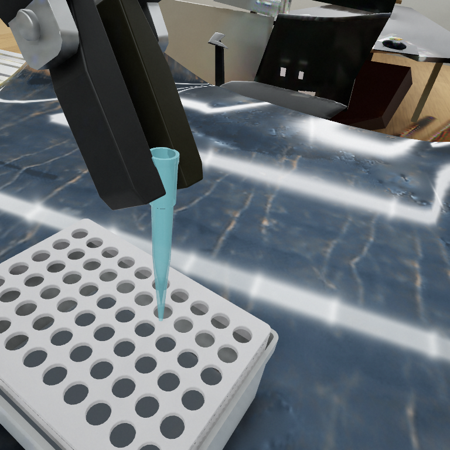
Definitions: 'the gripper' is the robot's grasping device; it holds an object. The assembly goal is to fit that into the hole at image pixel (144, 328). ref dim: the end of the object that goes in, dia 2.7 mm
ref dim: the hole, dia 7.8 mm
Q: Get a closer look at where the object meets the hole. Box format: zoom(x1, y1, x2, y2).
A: zoom(110, 250, 210, 350)
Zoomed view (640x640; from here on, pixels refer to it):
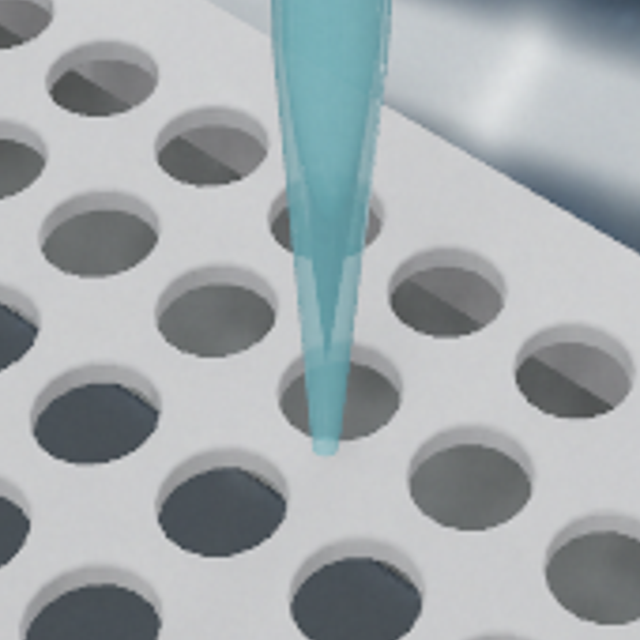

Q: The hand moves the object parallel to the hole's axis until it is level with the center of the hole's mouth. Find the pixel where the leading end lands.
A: [325, 462]

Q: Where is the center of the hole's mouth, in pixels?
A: [222, 500]

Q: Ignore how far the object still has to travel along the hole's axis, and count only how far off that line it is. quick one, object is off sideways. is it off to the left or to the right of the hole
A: to the right

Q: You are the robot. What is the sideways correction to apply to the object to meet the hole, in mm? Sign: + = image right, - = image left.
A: -6.1 mm

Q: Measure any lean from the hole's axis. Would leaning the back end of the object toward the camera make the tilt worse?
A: No

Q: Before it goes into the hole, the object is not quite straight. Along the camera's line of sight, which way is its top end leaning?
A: Away from the camera

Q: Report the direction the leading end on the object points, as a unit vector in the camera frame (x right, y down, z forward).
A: [-0.11, 0.83, 0.55]

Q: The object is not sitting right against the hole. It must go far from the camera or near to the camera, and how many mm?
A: Near to the camera, by 2.3 mm.

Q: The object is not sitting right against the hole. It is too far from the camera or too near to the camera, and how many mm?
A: Too far from the camera, by 2.3 mm.

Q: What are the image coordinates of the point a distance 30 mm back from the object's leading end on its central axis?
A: [332, 63]

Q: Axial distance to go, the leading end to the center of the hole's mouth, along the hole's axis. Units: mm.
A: 1.5 mm

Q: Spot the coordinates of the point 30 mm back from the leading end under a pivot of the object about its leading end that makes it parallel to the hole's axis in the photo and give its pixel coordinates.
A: [329, 89]

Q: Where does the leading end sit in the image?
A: [325, 447]

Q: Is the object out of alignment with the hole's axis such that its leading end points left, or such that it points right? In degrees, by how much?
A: 0°
